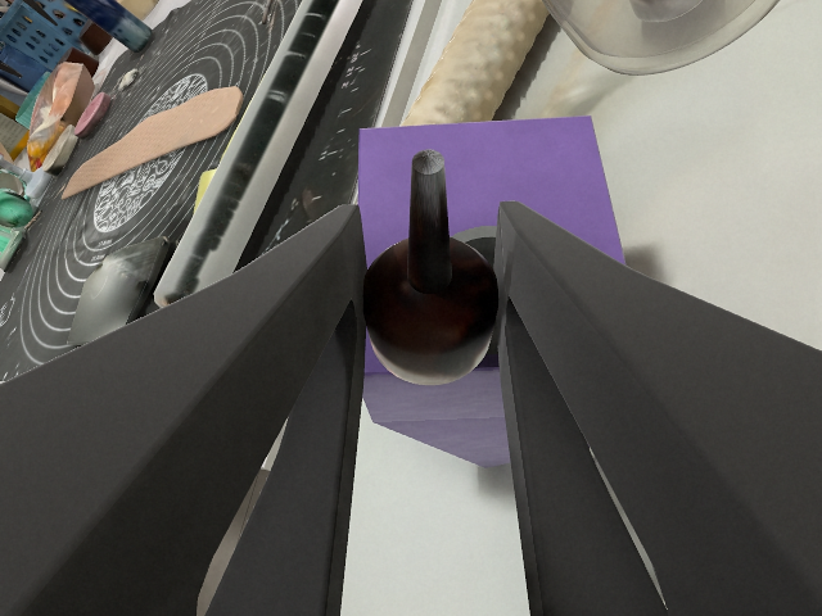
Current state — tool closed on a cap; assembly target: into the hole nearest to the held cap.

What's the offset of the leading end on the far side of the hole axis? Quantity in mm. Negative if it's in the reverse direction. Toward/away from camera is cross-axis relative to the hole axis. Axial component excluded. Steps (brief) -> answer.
Leading end at [430, 330], hole at [493, 286]
Gap along the axis ≈ 6.3 mm
Pushed straight in, it lands at [430, 345]
Its miss has a component of 63.3 px closer to the camera
Scale that way ≈ 4.88 px/mm
Offset = 63.3 / 4.88 = 13.0 mm
Answer: -13.0
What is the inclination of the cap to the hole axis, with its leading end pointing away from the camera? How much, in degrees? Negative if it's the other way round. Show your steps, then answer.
Leading end at [430, 330]
30 mm back along its center line: [428, 229]
If it were straight, that would be at [425, 227]
The difference has a component of 2.0 px closer to the camera
At about 6.82 px/mm, that's 2.0 / 6.82 = 0.3 mm
Its tail end leans asin(0.3 / 30) = 1° that way, so its leading end points farther from the camera
Answer: 1
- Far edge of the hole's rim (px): [495, 236]
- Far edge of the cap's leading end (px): [435, 278]
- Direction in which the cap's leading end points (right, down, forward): [0.04, 0.45, 0.89]
